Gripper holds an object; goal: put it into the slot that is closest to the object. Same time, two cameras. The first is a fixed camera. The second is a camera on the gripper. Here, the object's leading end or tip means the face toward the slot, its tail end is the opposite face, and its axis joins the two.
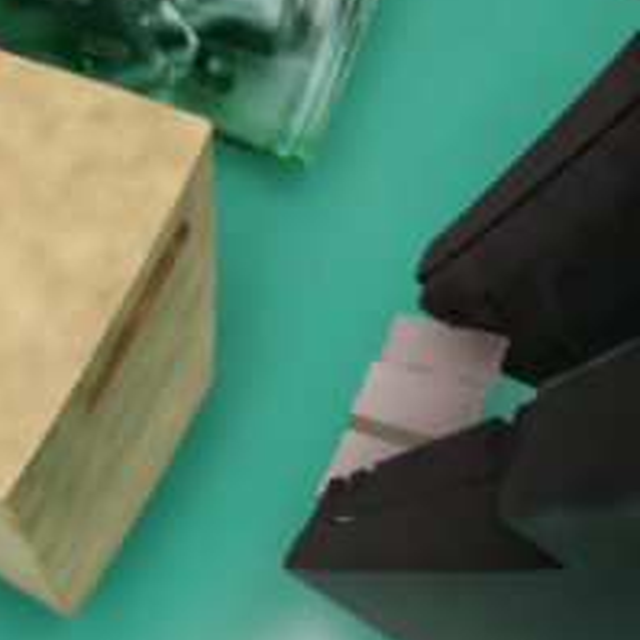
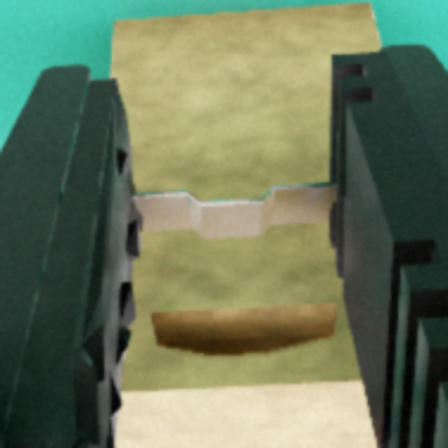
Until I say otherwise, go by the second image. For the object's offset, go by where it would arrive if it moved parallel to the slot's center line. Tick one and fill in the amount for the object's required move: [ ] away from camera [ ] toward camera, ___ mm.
Away from camera, 2 mm
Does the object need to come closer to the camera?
No.
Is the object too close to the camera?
Yes.
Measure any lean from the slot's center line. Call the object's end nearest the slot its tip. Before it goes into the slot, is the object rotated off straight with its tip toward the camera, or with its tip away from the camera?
It's rotated with its tip away from the camera.
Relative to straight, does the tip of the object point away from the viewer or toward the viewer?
away
